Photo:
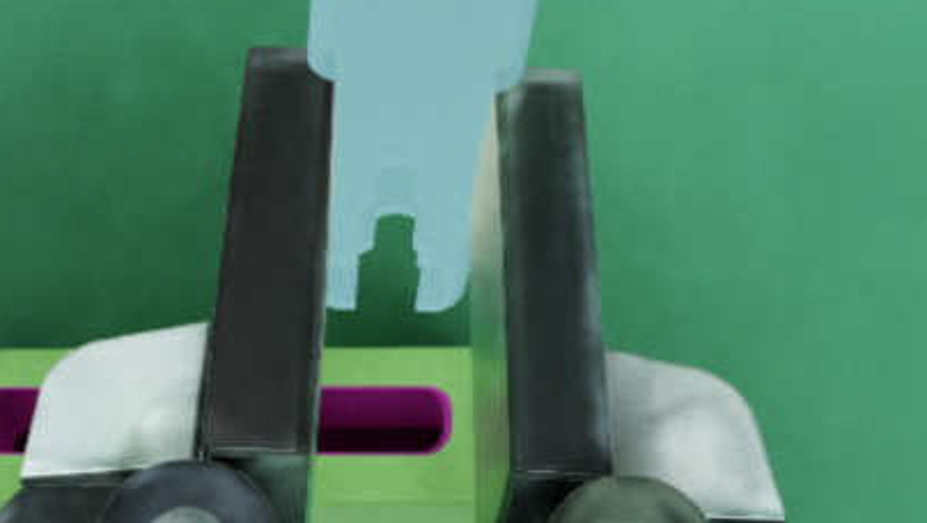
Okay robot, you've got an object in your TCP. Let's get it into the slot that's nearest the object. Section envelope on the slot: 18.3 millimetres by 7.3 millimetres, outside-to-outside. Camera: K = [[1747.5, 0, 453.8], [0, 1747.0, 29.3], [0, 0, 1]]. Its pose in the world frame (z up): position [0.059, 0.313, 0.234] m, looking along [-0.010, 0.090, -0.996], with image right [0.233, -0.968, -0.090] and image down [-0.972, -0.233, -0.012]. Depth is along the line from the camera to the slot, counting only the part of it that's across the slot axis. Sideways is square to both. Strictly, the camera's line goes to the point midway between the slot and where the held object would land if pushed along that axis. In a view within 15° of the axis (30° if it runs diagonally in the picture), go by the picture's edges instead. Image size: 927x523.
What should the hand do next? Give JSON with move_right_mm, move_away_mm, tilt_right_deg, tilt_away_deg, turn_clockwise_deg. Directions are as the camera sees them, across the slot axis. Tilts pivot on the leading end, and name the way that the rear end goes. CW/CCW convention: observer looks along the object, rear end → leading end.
{"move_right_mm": -8.1, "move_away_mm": -5.8, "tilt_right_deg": -9, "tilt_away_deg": 6, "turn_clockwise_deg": 1}
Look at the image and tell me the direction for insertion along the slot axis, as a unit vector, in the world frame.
[-0.46, -0.14, -0.88]
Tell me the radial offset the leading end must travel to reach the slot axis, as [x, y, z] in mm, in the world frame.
[-8.6, 2.7, 4.1]
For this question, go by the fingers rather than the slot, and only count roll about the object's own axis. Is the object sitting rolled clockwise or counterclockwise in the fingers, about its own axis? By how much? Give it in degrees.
Counterclockwise, 1°
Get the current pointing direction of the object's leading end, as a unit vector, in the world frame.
[-0.48, 0.05, -0.88]
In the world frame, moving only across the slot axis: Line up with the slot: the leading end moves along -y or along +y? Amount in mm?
+y, 2.7 mm
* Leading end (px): (386, 284)
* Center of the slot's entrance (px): (364, 420)
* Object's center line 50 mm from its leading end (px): (413, 74)
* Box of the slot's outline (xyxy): [284, 388, 444, 452]
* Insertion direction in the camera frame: [0.10, 0.49, 0.87]
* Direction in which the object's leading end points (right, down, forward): [-0.08, 0.47, 0.88]
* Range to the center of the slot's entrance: 20.3 cm
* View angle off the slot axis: 19°
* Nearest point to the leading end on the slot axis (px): (336, 364)
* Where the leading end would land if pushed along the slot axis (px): (409, 346)
